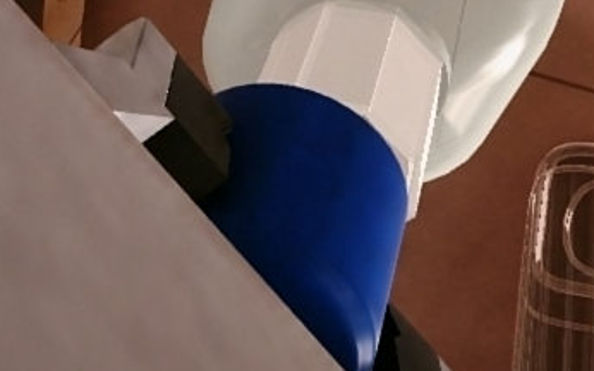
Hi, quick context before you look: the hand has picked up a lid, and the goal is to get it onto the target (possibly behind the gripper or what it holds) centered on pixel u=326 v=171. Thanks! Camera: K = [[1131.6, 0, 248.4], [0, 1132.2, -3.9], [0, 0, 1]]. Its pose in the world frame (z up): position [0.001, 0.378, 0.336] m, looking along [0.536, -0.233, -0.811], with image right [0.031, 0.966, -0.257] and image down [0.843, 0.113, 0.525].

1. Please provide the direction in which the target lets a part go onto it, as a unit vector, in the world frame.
[0.00, 0.00, -1.00]
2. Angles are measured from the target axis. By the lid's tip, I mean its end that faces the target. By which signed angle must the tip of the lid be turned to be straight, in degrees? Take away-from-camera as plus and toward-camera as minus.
-2°
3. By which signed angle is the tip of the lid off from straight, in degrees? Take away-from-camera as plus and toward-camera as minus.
+2°
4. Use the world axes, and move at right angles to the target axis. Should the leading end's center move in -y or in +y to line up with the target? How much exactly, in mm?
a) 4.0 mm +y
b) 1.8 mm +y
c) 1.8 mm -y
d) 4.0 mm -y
a
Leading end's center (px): [286, 182]
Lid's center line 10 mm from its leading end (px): [265, 238]
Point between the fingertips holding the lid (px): [250, 231]
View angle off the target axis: 43°
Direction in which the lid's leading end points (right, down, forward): [0.26, -0.49, 0.83]
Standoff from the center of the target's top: 3.3 mm
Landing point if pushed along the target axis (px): [293, 164]
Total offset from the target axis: 4.1 mm
